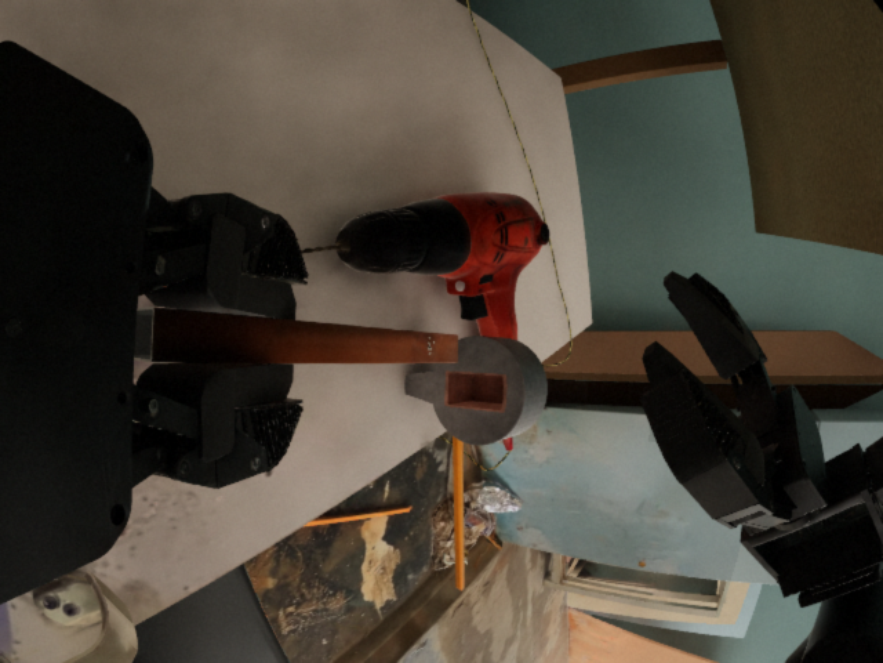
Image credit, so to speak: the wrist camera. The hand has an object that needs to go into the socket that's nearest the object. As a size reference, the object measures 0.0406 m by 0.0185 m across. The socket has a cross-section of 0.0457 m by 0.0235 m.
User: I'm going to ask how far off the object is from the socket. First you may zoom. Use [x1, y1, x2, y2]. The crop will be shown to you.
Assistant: [240, 220, 550, 530]
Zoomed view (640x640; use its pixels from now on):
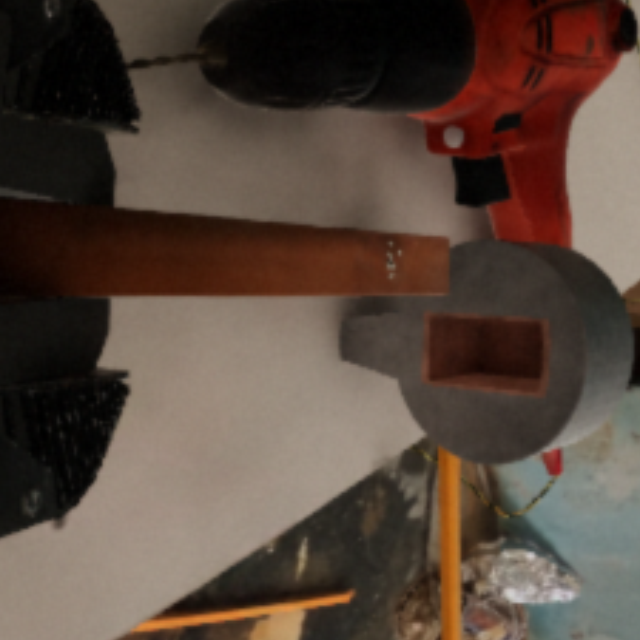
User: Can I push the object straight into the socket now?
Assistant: No. Tilt the object's back end 3° away from the viewer, pivoting on its leading end. Shift the object 31.0 mm toward the bottom of the picture and 15.8 mm toward the viewer. Then push it straight in.
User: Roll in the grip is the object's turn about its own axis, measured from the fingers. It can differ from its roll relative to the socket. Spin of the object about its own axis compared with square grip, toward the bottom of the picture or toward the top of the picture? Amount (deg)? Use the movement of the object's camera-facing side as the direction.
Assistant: 0°
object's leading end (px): (396, 264)
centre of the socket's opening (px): (483, 353)
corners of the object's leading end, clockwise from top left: (349, 236), (450, 237), (448, 295), (347, 290)
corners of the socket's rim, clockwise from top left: (429, 315), (543, 322), (541, 393), (427, 380)
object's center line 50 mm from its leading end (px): (299, 260)
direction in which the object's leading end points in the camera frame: [0.54, 0.05, 0.84]
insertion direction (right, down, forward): [0.58, 0.05, 0.81]
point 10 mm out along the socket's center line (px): (468, 355)
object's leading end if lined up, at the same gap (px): (440, 358)
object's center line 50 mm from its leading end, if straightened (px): (292, 261)
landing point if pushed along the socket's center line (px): (441, 265)
